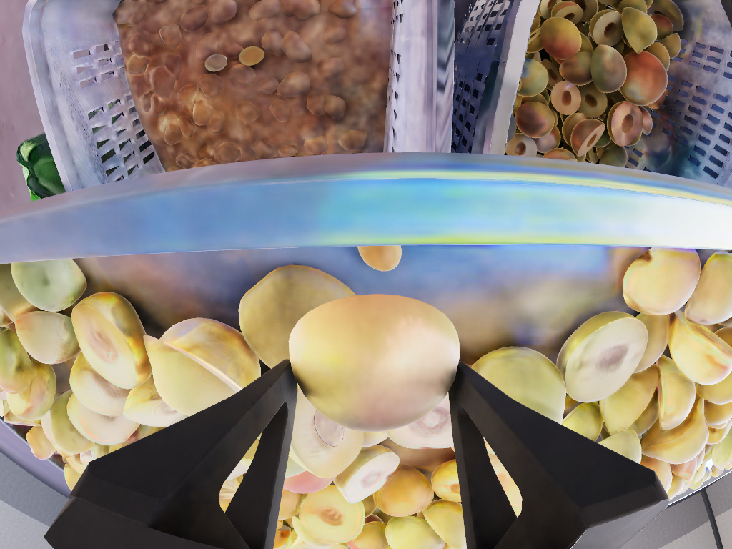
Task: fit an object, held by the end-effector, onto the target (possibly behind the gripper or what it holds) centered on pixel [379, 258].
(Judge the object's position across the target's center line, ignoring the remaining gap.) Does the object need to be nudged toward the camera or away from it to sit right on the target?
Toward it
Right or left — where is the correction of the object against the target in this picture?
Right
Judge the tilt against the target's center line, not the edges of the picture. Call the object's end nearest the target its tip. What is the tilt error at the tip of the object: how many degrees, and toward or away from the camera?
4.8° toward the camera
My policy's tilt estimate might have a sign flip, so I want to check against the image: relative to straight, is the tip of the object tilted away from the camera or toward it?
The tip is tilted toward the camera.
